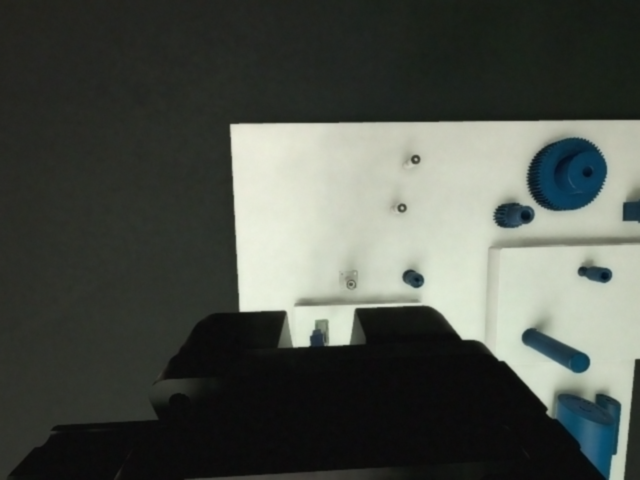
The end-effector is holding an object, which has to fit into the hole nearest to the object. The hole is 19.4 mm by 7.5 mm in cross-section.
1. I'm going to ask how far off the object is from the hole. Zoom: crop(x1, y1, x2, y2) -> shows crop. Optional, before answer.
crop(280, 280, 380, 380)
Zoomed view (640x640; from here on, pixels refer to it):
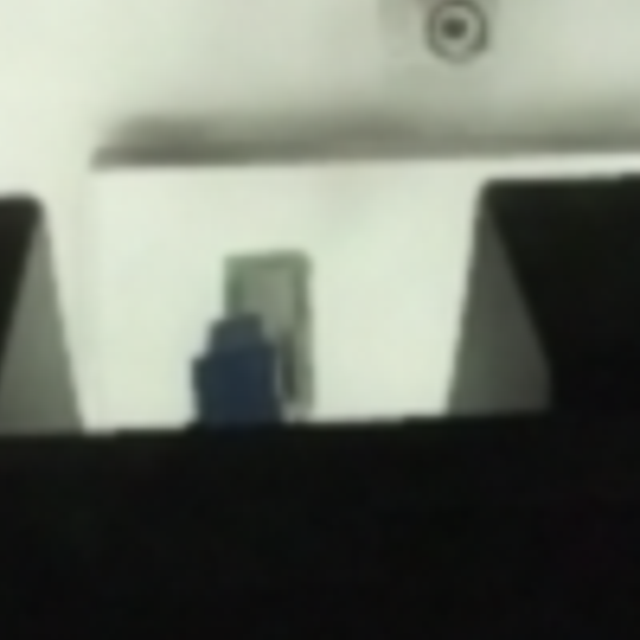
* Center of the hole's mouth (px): (269, 335)
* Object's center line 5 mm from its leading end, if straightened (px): (248, 415)
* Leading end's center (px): (247, 391)
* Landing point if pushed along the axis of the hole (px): (242, 275)

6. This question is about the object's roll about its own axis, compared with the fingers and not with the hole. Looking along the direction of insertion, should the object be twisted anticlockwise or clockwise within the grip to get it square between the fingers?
clockwise

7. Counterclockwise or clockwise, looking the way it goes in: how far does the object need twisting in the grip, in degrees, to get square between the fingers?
clockwise, 8 degrees
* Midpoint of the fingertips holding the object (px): (245, 455)
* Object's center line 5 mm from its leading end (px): (248, 414)
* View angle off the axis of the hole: 28°

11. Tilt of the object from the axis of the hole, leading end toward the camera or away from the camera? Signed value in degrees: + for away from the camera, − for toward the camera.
1

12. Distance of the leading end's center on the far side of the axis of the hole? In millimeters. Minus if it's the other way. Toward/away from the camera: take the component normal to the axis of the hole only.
-8.9

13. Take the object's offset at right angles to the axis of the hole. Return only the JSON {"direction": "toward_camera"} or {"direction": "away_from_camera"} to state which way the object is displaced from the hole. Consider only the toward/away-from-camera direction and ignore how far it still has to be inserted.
{"direction": "toward_camera"}
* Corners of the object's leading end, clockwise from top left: (207, 322), (260, 312), (287, 459), (234, 469)
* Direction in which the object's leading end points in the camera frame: [-0.02, -0.06, 1.00]

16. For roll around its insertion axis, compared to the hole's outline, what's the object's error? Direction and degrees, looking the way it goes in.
Counterclockwise 9°

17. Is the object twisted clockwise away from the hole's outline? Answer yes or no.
No
